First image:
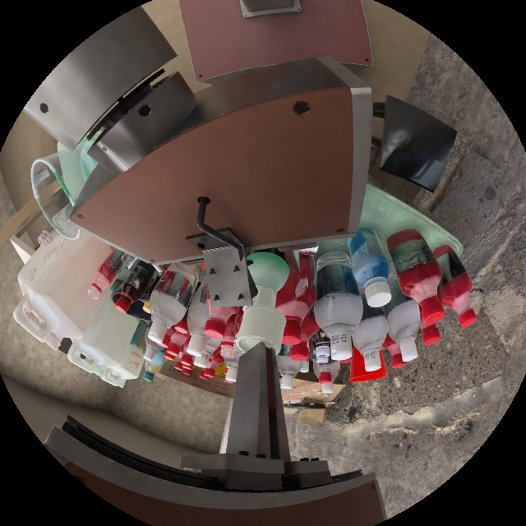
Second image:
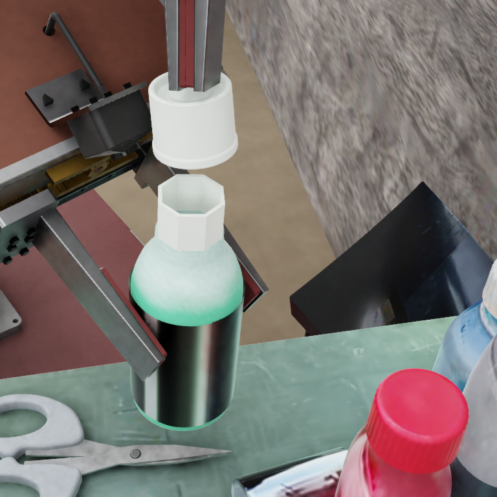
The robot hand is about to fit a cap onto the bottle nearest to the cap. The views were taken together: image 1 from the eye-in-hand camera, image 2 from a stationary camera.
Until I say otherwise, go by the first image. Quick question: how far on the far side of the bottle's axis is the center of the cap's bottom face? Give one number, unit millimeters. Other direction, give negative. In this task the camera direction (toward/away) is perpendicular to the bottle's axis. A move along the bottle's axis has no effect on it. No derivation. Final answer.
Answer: -12

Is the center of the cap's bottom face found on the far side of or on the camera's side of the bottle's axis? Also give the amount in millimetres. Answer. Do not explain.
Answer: 12 mm to the camera's side

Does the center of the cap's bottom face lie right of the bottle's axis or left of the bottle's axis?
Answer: Right

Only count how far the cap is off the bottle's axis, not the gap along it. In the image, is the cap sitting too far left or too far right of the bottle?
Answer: Right

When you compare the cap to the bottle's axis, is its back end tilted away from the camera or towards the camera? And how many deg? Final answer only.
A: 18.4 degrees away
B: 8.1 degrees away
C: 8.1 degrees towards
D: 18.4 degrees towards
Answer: C

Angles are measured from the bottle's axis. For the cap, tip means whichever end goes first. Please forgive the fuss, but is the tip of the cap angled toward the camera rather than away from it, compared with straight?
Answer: No

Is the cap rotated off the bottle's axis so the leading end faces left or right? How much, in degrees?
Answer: 3.9 degrees right

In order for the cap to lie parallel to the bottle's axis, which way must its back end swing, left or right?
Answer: Right

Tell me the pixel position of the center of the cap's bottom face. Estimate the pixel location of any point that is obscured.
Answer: (265, 317)

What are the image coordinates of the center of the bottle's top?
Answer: (258, 311)

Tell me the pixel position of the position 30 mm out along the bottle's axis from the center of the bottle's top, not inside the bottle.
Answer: (252, 346)

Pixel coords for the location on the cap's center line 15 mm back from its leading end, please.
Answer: (260, 334)

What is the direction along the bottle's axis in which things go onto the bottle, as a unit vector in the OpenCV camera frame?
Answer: [0.14, -0.70, 0.70]

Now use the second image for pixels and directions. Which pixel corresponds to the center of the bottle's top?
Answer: (191, 194)

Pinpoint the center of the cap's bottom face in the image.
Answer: (195, 149)

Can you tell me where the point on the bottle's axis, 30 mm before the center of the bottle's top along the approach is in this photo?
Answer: (194, 127)

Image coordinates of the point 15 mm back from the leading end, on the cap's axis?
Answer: (192, 113)

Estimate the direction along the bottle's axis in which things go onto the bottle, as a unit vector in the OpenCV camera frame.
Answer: [-0.08, 0.73, 0.68]

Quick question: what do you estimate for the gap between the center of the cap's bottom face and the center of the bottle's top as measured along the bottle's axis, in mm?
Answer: 11

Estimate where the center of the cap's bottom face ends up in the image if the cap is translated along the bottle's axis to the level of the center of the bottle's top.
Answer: (194, 172)

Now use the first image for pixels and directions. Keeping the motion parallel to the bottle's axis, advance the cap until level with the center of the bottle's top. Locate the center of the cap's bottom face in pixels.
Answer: (266, 305)

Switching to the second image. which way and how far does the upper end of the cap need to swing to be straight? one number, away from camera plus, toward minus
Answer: -6.1°

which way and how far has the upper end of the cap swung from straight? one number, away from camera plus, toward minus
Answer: +6.1°
